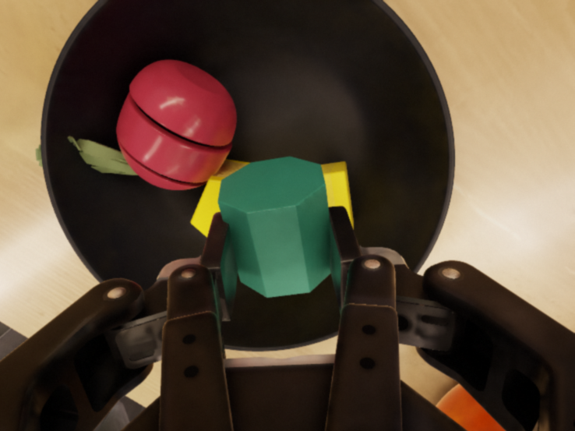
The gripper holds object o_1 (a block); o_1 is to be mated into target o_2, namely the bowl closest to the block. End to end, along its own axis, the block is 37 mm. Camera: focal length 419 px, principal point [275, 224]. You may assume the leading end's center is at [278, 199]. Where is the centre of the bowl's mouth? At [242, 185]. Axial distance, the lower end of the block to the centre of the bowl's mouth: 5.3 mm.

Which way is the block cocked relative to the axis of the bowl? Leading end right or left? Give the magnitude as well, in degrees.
left, 8 degrees

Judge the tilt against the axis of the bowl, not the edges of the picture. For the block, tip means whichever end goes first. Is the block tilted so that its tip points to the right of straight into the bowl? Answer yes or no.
no

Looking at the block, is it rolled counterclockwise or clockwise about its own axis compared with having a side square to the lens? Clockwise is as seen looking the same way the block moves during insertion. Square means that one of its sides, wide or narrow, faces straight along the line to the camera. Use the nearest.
counterclockwise

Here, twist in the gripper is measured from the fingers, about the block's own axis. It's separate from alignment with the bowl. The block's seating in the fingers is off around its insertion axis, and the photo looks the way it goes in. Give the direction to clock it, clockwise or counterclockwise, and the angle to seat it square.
clockwise, 5°

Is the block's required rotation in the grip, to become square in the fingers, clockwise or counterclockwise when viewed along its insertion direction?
Clockwise

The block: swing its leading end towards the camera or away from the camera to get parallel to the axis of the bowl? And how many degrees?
away, 9 degrees
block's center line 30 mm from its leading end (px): [279, 243]
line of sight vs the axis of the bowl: 19 degrees
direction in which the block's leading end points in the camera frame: [-0.01, -0.56, 0.83]
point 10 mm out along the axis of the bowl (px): [239, 192]
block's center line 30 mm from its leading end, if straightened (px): [272, 228]
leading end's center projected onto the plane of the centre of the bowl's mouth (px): [279, 195]
